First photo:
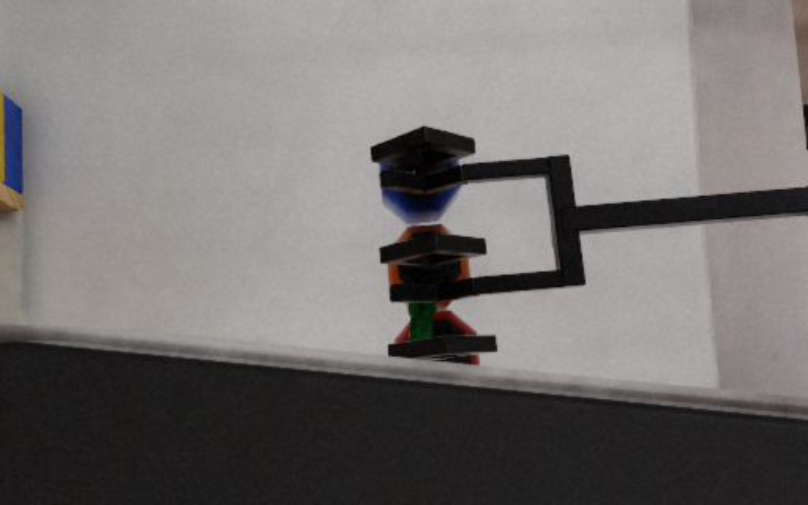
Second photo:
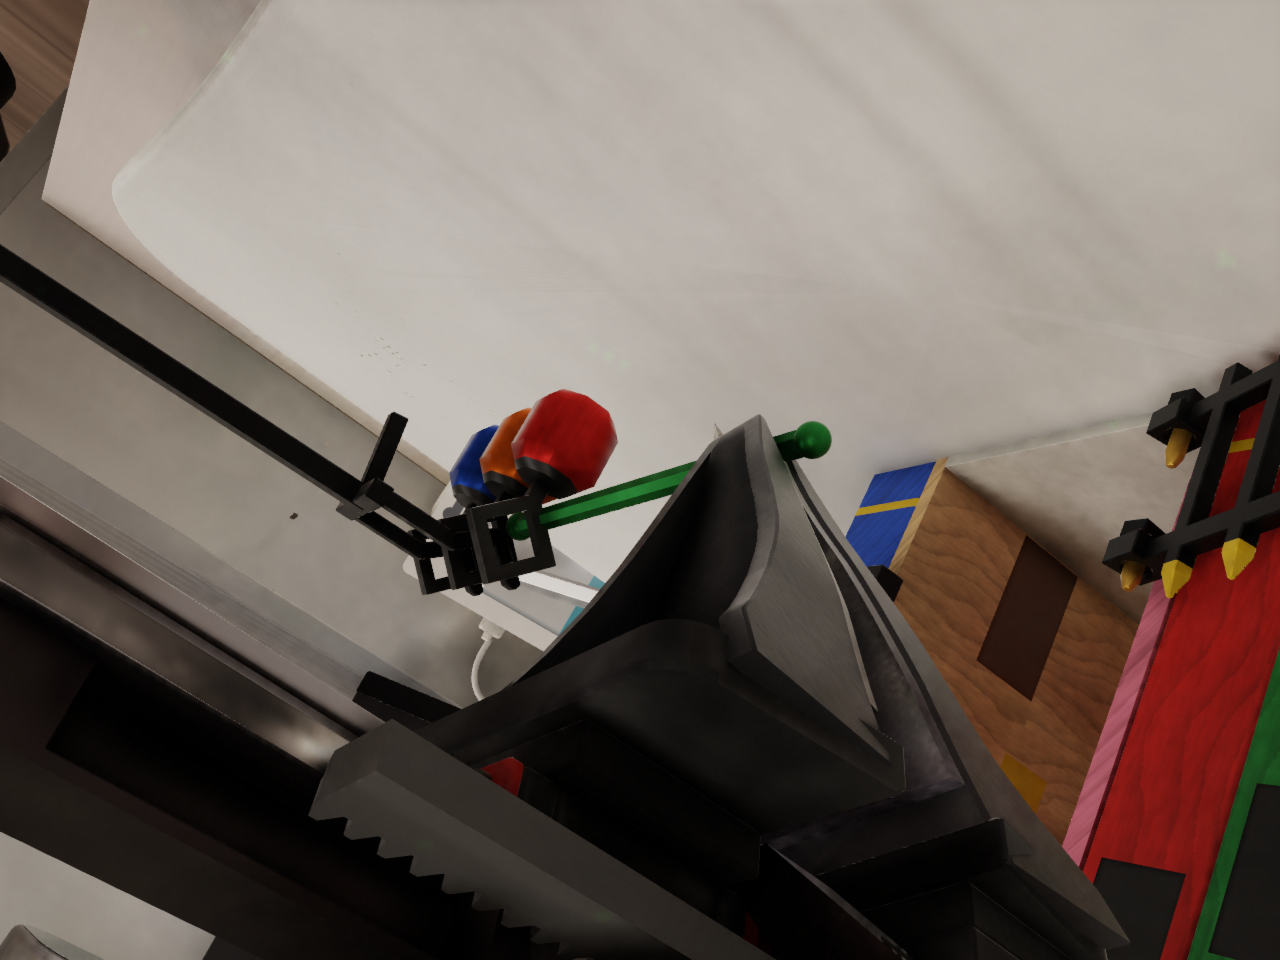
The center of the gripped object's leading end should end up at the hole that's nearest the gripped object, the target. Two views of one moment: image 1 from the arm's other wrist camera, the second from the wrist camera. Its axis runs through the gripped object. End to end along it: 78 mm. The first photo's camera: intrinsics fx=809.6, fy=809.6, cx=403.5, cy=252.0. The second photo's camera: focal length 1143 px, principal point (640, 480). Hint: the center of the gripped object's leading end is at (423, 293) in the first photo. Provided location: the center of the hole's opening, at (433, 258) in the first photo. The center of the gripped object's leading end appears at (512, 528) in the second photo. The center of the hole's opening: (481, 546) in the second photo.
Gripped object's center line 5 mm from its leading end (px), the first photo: (421, 321)
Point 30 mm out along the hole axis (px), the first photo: (450, 431)
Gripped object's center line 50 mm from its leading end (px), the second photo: (691, 475)
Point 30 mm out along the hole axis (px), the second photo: (542, 529)
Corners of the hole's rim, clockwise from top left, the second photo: (455, 529), (496, 520), (505, 563), (465, 572)
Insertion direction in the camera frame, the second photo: [-0.47, 0.14, 0.87]
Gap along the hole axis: 5.5 mm
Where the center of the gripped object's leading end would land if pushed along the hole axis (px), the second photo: (501, 531)
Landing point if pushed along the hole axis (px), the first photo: (420, 264)

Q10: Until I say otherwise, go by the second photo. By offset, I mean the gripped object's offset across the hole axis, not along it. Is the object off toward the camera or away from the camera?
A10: away from the camera

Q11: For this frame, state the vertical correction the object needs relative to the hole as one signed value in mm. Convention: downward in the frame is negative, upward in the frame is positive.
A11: -1.6 mm

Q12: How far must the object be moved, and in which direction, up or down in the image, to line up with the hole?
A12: 1.6 mm down

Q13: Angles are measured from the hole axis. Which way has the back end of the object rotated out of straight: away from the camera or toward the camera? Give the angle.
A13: Away from the camera, 13.4°

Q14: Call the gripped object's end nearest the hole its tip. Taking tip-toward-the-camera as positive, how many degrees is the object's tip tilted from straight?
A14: 13.4 degrees

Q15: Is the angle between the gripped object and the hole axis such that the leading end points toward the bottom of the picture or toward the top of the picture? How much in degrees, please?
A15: Down, 0.3°

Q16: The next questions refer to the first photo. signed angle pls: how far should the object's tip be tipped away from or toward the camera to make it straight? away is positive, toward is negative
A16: +9.6°
